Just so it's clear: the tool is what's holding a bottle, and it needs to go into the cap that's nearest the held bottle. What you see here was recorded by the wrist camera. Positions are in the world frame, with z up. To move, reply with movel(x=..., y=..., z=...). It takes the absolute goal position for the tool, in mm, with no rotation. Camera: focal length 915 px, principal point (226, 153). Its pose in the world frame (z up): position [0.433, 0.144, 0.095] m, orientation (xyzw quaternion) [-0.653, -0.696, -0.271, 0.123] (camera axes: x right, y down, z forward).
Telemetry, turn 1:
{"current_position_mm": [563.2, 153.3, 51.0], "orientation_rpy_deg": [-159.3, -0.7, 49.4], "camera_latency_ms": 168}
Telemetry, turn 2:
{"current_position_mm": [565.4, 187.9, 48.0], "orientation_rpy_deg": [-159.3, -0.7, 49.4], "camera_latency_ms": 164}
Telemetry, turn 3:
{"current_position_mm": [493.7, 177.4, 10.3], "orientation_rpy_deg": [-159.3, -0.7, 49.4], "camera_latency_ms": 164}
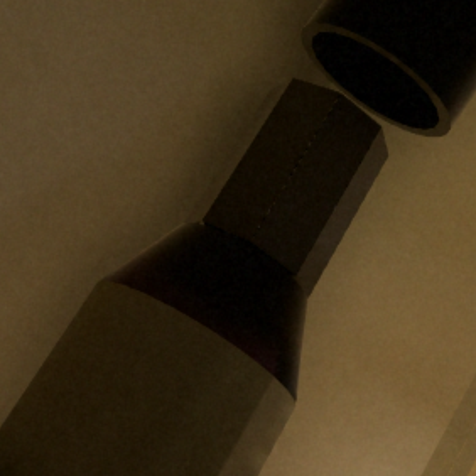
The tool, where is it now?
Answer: [493.7, 177.4, 10.3]
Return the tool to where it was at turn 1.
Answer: movel(x=563.2, y=153.3, z=51.0)
